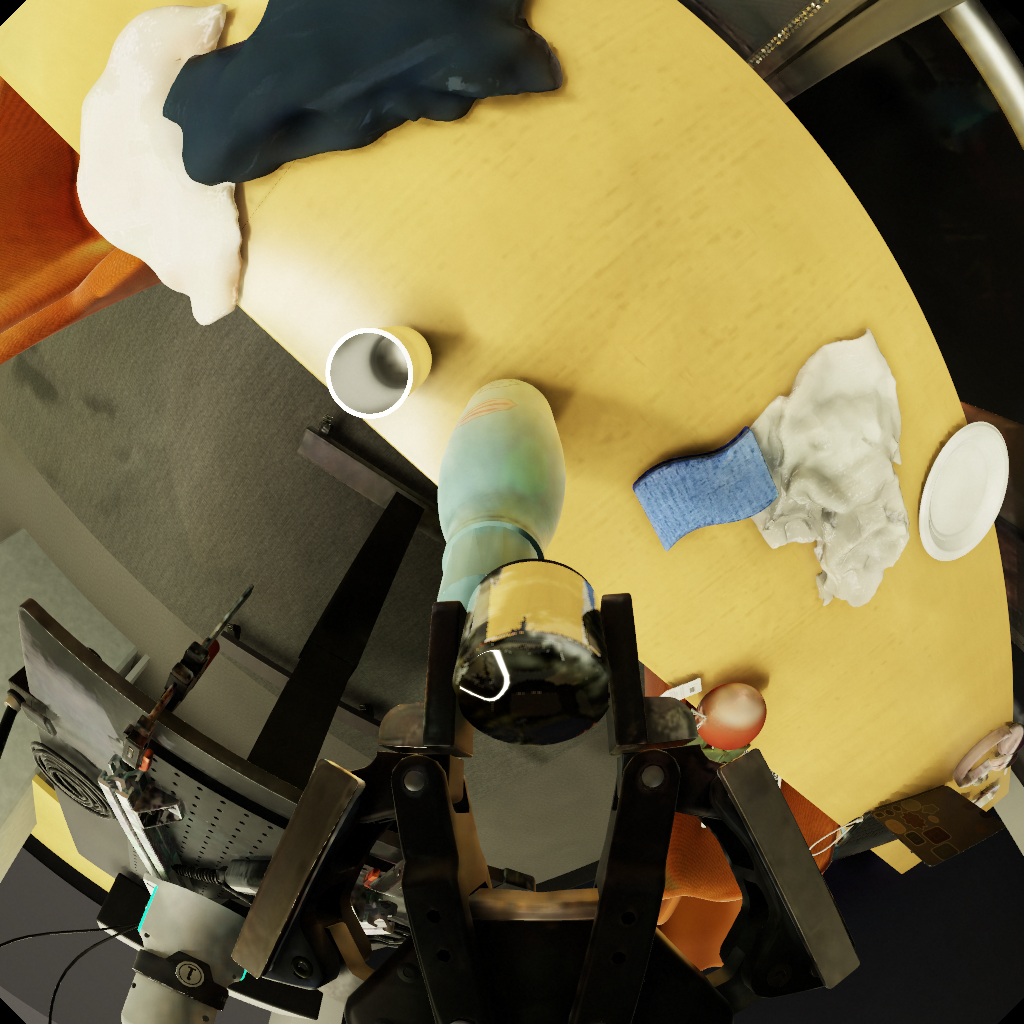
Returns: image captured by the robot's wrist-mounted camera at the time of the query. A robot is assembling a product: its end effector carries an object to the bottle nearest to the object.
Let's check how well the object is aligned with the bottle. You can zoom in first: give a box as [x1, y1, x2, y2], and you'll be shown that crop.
[390, 460, 710, 780]
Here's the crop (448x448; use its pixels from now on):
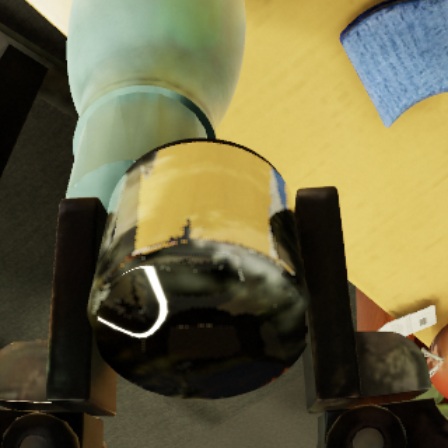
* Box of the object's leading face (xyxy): [112, 137, 291, 280]
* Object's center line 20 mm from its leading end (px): [202, 281]
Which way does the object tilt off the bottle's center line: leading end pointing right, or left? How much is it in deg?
1.0° right
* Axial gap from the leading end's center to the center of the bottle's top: 2 mm
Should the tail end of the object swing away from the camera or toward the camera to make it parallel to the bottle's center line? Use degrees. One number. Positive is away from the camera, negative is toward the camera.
-1.3
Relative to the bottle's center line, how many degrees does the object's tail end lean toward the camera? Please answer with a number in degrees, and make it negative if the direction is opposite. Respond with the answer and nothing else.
-1.3
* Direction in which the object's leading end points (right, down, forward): [0.04, -0.42, 0.91]
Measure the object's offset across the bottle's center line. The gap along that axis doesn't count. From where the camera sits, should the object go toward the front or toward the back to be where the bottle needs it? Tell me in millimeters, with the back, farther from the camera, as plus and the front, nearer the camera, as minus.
+5 mm
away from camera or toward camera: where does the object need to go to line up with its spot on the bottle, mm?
away from camera, 5 mm
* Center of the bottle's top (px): [138, 225]
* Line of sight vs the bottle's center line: 36.7°
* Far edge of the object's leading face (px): [197, 280]
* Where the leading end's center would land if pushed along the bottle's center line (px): [201, 207]
